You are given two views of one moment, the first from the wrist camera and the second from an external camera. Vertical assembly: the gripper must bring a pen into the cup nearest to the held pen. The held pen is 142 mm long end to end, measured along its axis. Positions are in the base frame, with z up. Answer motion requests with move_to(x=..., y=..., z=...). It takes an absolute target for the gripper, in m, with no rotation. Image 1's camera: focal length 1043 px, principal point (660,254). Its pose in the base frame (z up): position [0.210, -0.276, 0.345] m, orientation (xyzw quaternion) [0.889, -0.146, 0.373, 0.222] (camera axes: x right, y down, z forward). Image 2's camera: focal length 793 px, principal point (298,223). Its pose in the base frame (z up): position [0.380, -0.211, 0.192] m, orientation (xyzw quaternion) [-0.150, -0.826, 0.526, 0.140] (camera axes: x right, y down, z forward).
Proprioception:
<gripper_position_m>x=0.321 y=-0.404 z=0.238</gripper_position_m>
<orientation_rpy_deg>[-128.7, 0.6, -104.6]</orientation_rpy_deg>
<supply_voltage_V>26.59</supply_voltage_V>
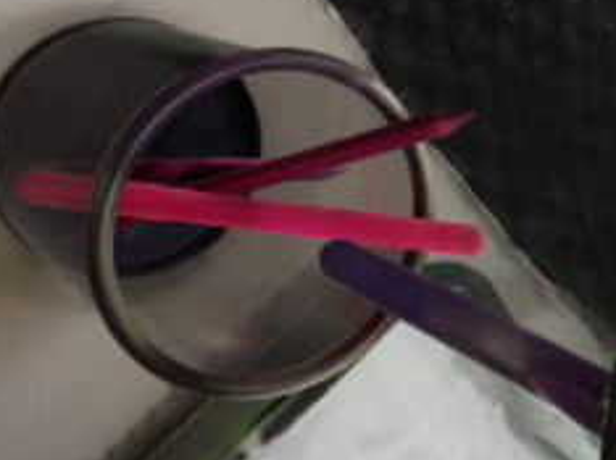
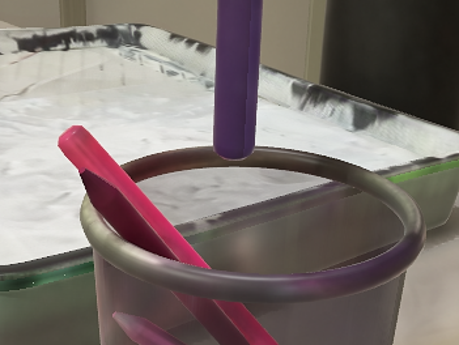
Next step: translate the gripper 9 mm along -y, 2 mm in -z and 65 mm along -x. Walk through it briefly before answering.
Now at x=0.321 y=-0.404 z=0.238
Move by x=-0.065 y=-0.009 z=-0.002
x: 0.321 - 0.065 = 0.256
y: -0.404 - 0.009 = -0.413
z: 0.238 - 0.002 = 0.236
So: move_to(x=0.256, y=-0.413, z=0.236)
